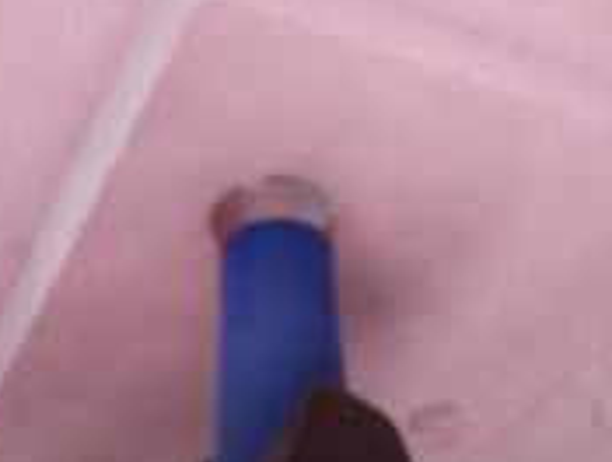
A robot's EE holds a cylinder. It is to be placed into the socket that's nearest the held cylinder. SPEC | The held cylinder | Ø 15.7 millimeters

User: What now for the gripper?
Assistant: Swing the cylinder's tail end 8° to the right and 5° away from the viewer, pivoting on its leading end. Then slide it straight in.

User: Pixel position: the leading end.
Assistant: (277, 256)

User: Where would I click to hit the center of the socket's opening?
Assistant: (270, 218)

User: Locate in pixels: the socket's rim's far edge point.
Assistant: (278, 255)

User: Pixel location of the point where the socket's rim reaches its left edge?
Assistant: (210, 232)

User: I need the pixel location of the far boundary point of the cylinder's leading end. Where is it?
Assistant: (285, 294)

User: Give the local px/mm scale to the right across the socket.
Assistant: 7.2

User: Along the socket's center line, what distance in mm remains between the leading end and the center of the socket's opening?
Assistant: 7.2 mm

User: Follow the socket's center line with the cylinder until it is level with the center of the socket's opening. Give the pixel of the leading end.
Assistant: (268, 216)

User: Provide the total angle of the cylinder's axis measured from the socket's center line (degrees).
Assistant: 10
